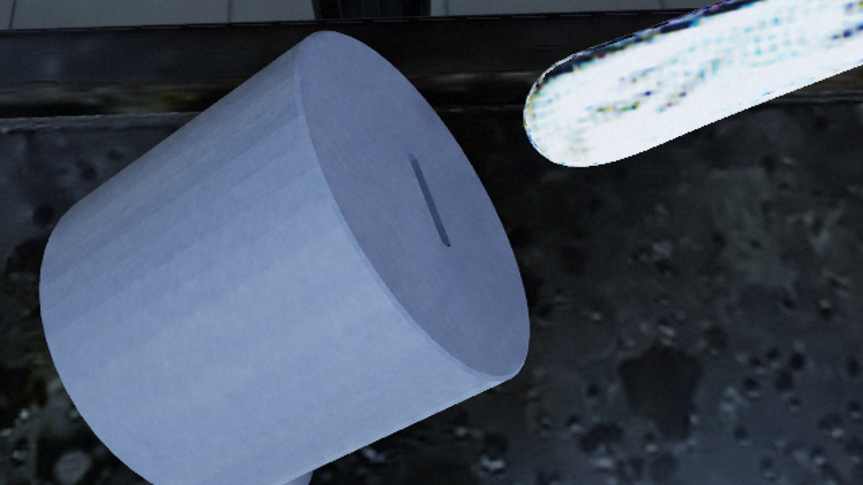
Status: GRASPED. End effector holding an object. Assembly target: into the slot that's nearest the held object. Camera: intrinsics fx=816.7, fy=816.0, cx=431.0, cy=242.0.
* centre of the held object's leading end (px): [525, 131]
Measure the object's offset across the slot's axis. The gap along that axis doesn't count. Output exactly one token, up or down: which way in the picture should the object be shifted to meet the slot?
down
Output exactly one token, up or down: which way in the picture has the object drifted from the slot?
up
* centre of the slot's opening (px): [428, 198]
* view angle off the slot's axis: 70 degrees
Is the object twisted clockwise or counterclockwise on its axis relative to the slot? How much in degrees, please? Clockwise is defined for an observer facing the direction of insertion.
16 degrees counterclockwise
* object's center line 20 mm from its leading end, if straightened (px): [632, 69]
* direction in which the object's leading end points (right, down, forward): [-0.90, 0.29, 0.34]
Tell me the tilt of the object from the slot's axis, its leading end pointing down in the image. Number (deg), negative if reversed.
-11
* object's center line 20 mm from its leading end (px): [641, 90]
